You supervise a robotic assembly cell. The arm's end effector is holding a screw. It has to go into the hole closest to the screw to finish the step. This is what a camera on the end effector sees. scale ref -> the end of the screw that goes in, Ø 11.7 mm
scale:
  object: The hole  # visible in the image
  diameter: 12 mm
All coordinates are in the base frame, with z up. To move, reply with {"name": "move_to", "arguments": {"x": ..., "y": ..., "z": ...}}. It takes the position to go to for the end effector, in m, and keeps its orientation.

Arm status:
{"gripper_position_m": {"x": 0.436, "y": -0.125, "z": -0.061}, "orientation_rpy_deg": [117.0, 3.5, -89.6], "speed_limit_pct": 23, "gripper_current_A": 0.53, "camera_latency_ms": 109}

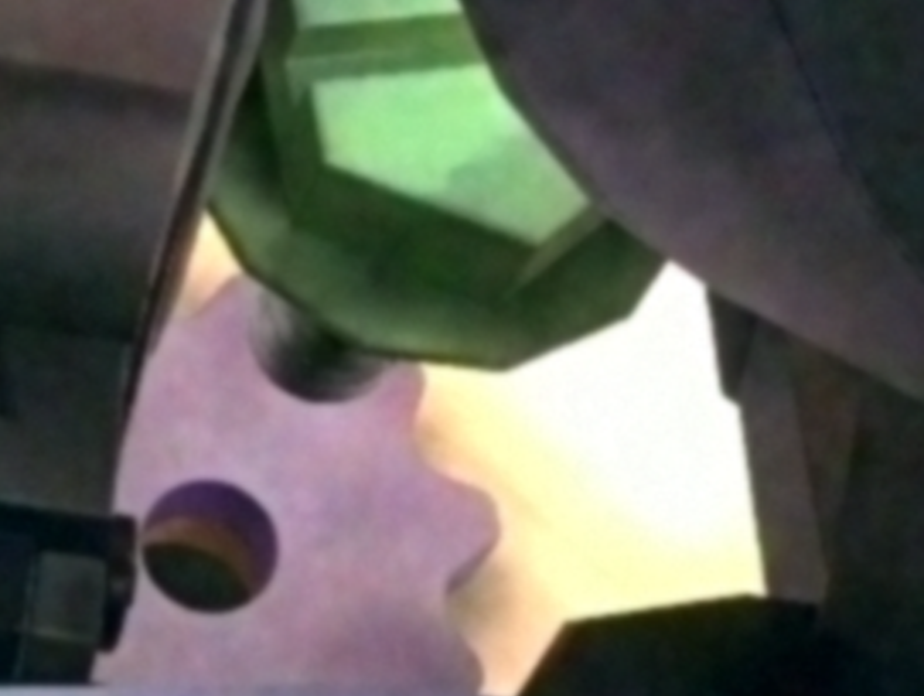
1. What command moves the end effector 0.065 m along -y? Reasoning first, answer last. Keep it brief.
Now at {"x": 0.436, "y": -0.125, "z": -0.061}
Move by {"x": 0.000, "y": -0.065, "z": 0.000}
x: 0.436 + 0.000 = 0.436
y: -0.125 - 0.065 = -0.190
z: -0.061 + 0.000 = -0.061
=> {"name": "move_to", "arguments": {"x": 0.436, "y": -0.190, "z": -0.061}}
